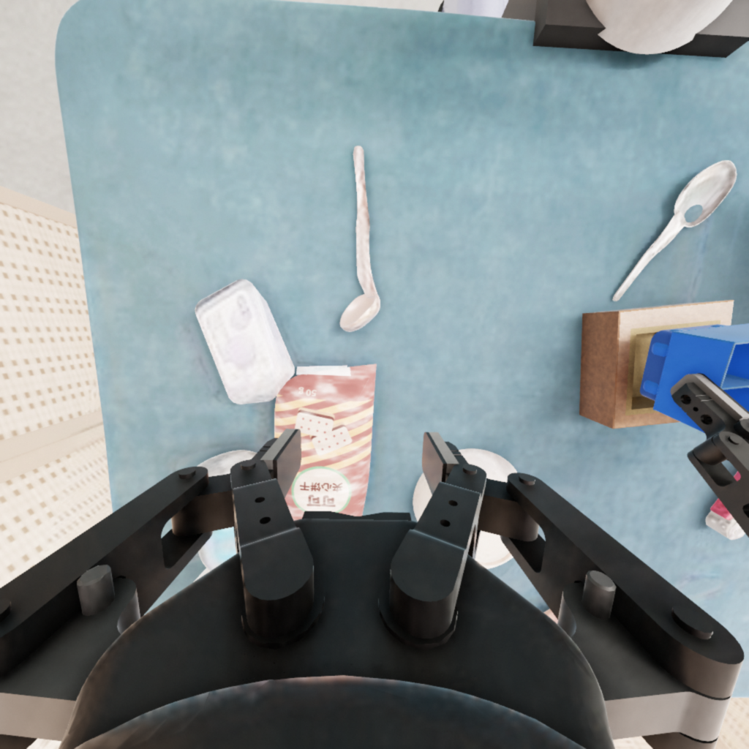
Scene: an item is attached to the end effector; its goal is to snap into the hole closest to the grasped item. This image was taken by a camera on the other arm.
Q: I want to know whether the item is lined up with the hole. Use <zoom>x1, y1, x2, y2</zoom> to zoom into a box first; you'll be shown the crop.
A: <zoom>530, 240, 740, 450</zoom>
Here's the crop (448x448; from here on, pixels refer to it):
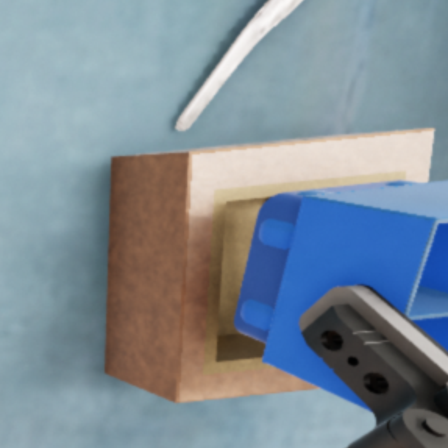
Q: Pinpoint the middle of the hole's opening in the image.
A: (302, 275)
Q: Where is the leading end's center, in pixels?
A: (319, 260)
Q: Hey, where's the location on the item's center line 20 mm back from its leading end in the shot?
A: (379, 276)
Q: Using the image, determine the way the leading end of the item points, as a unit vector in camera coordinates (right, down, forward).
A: [-0.02, -0.33, 0.94]
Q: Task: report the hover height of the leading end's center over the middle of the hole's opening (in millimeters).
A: 13
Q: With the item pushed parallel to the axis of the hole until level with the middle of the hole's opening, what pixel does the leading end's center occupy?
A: (284, 256)
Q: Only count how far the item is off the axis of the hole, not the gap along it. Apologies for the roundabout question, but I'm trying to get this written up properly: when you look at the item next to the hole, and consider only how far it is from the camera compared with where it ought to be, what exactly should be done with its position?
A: Move it farther from the camera
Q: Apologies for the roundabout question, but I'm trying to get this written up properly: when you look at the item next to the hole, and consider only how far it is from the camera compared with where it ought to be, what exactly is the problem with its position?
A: It's too close to the camera
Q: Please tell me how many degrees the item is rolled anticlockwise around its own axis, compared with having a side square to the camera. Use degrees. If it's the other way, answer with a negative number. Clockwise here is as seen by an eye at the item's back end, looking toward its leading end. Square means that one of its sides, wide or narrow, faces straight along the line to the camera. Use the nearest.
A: +20
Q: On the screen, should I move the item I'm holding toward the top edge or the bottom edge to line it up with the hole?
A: bottom
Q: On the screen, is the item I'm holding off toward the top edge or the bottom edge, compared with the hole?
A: top
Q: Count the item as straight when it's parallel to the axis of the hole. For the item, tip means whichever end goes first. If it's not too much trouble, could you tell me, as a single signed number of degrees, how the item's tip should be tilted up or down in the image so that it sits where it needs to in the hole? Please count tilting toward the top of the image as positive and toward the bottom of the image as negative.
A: -9°
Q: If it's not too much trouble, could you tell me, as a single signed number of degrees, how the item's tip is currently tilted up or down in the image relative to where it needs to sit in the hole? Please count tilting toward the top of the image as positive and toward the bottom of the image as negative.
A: +9°
